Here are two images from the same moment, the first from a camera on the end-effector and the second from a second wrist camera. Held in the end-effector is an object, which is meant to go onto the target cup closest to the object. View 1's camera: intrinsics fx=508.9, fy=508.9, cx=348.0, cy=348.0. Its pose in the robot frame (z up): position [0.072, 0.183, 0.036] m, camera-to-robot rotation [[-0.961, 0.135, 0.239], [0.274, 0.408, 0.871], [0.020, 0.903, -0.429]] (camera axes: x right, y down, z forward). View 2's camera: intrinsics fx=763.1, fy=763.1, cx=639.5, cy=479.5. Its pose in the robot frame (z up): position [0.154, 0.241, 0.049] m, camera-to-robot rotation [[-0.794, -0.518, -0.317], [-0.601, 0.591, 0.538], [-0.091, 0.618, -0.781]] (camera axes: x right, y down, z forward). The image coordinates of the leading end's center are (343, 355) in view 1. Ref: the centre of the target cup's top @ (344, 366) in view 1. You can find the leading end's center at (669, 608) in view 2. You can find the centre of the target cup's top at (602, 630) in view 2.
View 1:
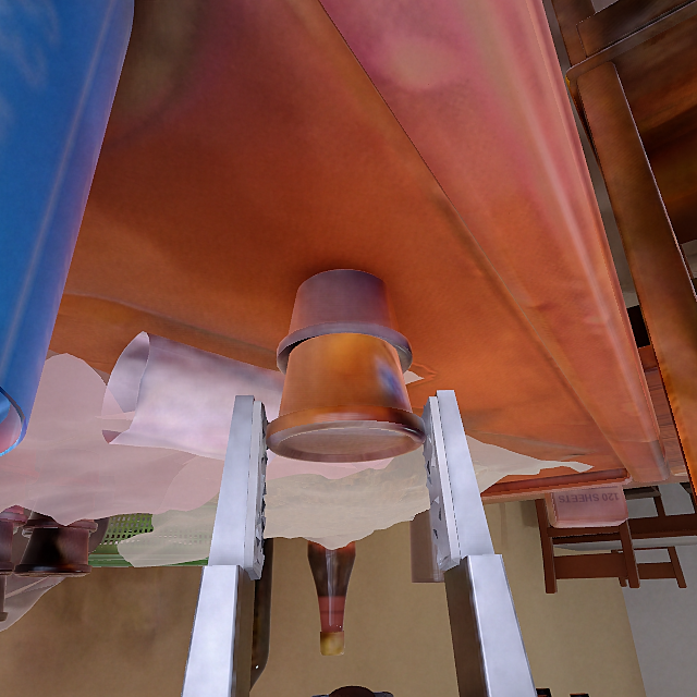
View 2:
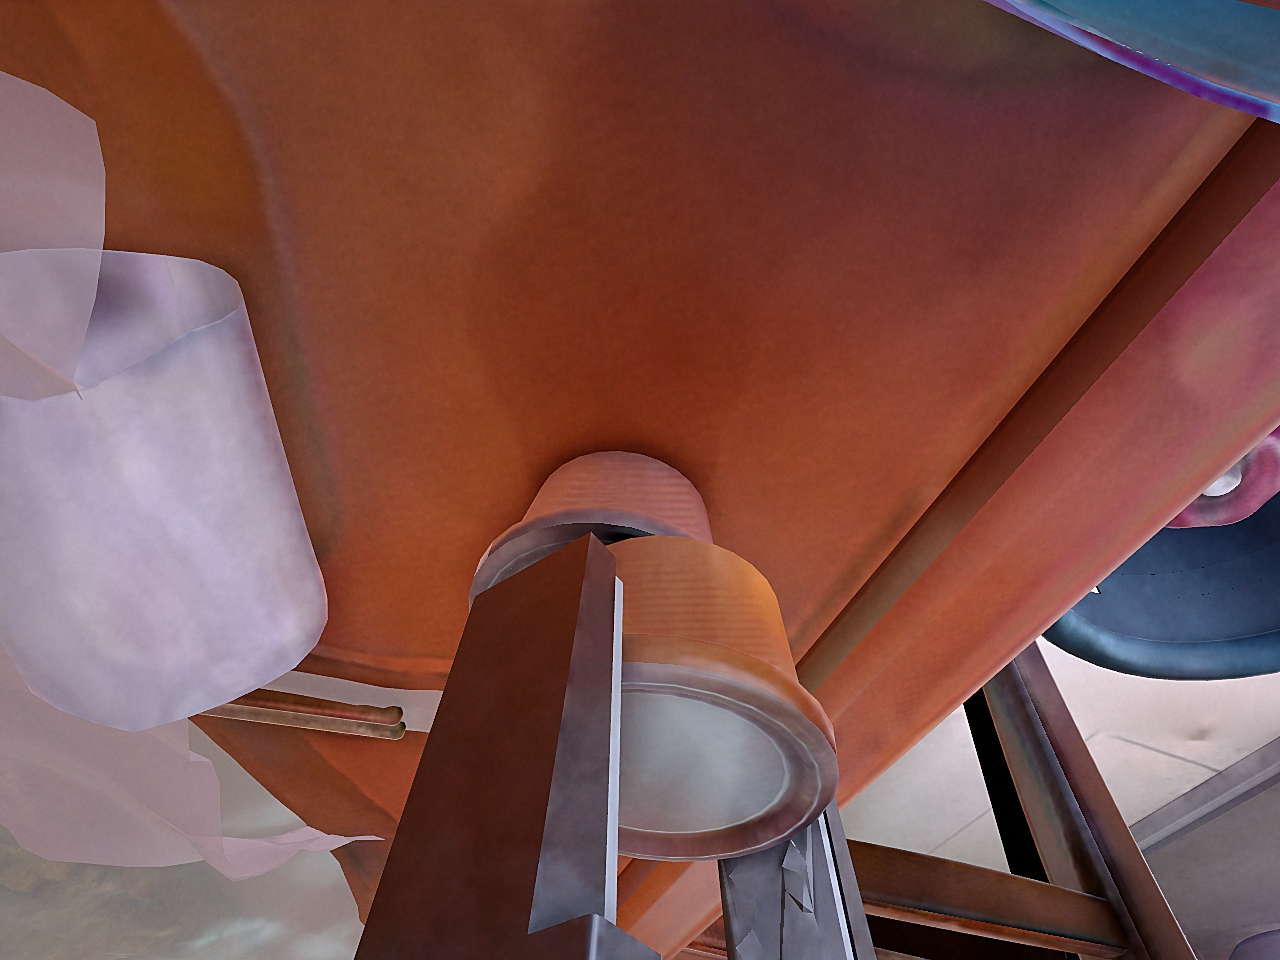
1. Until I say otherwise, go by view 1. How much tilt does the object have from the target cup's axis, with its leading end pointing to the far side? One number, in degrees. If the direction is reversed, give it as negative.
-1
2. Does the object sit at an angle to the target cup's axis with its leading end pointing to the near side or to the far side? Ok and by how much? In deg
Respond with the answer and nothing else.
1 deg to the near side
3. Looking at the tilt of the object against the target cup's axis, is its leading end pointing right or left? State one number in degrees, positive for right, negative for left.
-1
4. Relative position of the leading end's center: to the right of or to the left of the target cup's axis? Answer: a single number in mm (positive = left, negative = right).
0
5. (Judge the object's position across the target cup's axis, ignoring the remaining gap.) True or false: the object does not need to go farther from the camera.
False
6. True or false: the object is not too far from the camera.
True
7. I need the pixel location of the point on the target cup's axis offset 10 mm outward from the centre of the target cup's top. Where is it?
(345, 398)
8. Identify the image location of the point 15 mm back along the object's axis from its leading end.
(344, 406)
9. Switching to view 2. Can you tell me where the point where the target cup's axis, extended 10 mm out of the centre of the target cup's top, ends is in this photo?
(593, 686)
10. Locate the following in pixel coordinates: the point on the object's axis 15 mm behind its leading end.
(661, 700)
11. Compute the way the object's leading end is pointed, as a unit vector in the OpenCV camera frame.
[0.10, -0.63, 0.77]
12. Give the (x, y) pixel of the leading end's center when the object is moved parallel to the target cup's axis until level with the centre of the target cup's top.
(670, 598)
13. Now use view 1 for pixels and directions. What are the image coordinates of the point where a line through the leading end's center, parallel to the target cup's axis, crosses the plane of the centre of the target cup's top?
(343, 349)
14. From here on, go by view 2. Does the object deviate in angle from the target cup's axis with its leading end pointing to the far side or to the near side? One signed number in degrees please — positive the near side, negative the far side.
1
